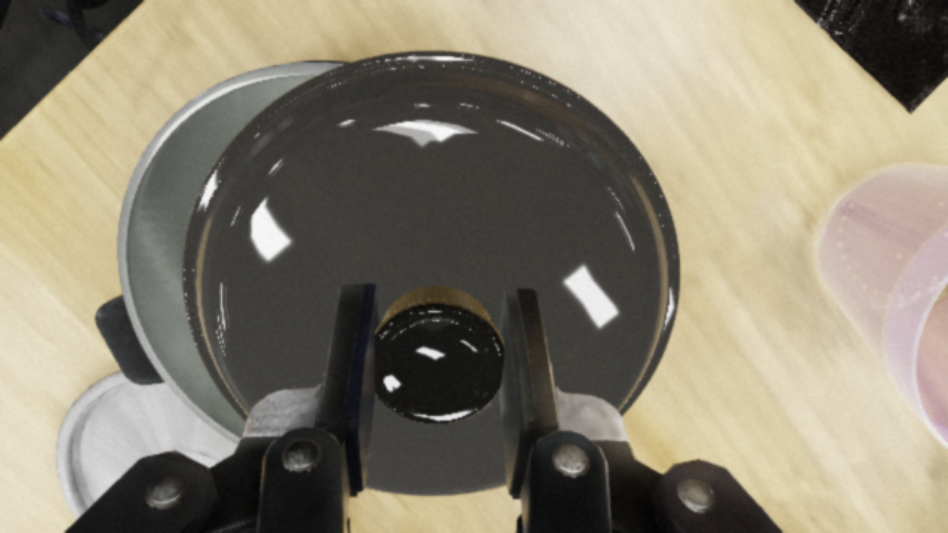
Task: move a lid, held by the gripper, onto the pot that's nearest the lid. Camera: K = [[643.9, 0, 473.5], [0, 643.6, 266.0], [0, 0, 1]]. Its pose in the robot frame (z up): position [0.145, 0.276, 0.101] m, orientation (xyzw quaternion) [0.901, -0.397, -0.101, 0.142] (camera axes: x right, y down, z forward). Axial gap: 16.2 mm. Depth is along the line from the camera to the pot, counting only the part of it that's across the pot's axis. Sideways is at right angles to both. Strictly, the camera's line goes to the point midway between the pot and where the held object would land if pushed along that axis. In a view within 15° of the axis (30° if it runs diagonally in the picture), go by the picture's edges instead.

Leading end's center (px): [436, 305]
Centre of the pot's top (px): [331, 295]
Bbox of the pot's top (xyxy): [116, 64, 554, 478]
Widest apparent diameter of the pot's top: 453 px
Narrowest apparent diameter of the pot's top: 400 px
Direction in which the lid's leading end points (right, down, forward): [-0.05, -0.41, 0.91]
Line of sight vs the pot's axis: 28 deg
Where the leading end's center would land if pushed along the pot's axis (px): [444, 282]
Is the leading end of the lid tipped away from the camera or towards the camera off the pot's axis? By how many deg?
Towards, 1 deg
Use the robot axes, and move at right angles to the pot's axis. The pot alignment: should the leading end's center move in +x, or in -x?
-x
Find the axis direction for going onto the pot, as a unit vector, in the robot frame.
[0.00, 0.00, -1.00]
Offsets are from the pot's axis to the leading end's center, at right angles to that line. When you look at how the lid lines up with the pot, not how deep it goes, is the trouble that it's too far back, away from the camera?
No
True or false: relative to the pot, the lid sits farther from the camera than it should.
False
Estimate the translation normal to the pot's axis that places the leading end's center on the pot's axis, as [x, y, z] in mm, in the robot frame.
[-24.7, 20.4, 0.0]
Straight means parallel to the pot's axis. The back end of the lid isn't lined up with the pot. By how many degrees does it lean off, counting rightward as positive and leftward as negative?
+9°
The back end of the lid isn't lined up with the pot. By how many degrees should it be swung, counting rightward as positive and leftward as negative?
-9°
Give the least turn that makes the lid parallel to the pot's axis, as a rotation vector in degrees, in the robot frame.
[-8, -1, 0]
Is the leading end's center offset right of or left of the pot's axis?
Right
